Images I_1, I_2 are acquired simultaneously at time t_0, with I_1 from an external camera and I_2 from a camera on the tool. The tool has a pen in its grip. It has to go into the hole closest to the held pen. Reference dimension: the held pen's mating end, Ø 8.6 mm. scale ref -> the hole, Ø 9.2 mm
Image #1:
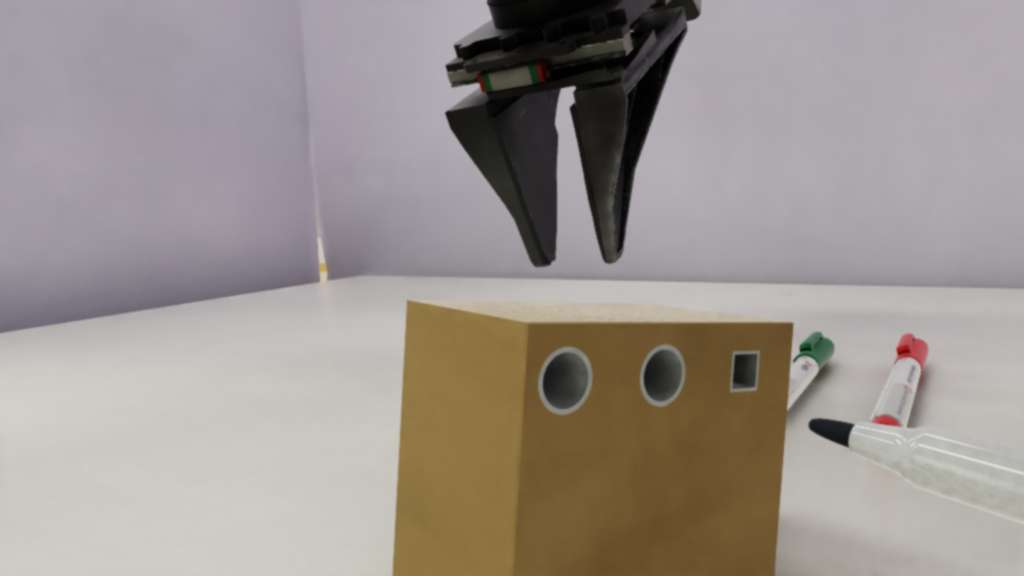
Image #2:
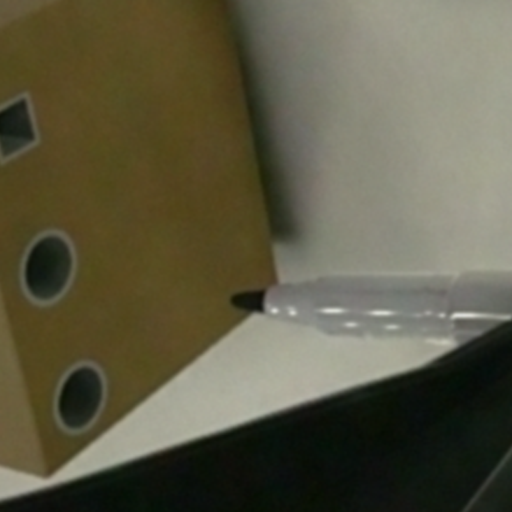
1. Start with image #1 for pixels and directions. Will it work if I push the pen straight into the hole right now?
Not yet. Swing the pen's back end 2 degrees toward the top of the picture and 7 degrees nearer to the camera, pivoting on its leading end. Move the pen 2.1 mm toward the top of the picture and 0.6 mm further from the camera. Then push it straight in.
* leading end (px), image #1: (809, 423)
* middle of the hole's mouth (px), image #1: (663, 375)
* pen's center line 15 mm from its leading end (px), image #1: (915, 454)
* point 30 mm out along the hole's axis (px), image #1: (810, 409)
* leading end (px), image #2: (230, 300)
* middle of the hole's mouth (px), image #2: (48, 267)
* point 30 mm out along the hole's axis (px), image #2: (216, 299)
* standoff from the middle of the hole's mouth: 30.8 mm
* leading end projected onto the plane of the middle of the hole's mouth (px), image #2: (59, 268)
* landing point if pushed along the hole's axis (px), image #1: (658, 386)
